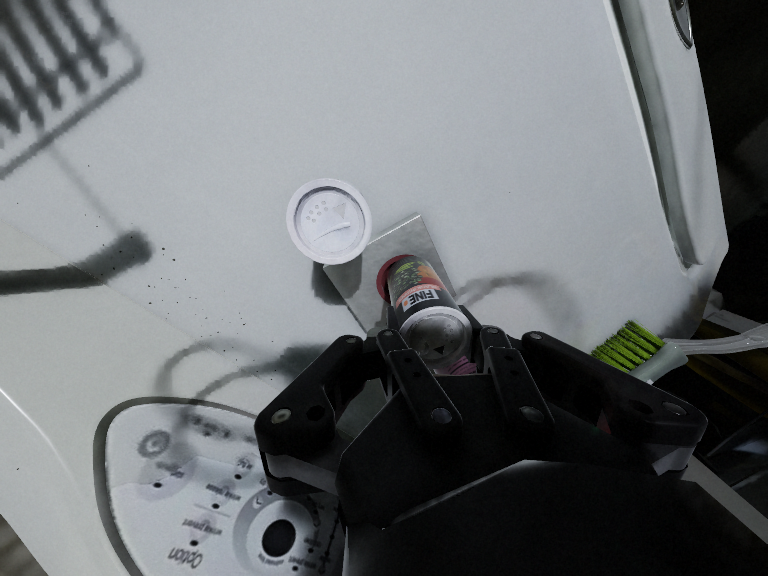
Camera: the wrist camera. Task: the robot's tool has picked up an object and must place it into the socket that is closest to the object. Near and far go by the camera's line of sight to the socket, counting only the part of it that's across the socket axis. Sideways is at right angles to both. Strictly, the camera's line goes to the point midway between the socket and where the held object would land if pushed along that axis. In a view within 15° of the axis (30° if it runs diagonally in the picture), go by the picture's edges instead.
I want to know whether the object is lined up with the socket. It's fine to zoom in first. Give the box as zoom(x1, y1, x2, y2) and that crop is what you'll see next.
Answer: zoom(340, 220, 470, 350)
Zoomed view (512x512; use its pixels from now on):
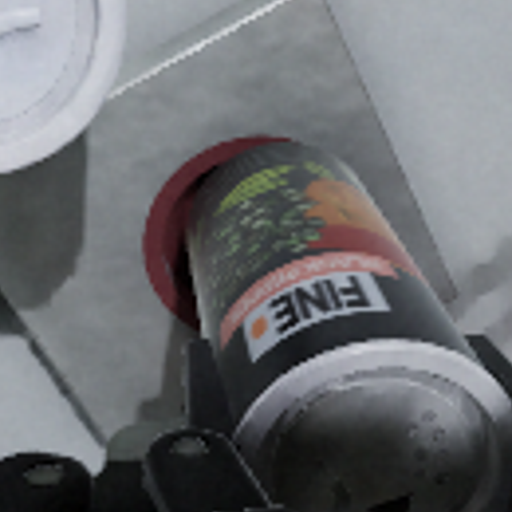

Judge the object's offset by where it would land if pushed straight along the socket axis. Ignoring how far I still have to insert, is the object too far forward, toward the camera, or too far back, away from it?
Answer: It's too far forward.

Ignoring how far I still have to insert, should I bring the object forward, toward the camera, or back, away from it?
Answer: I should bring it back.

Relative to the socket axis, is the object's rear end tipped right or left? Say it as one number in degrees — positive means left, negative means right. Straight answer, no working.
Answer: +2

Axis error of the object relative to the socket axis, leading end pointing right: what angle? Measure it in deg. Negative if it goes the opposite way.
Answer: +2
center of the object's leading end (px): [278, 230]
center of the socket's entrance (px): [254, 243]
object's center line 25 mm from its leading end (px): [298, 280]
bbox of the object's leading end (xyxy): [186, 141, 370, 311]
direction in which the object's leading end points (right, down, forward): [-0.06, -0.43, 0.90]
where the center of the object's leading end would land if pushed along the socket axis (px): [276, 225]
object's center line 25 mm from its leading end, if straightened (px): [302, 278]
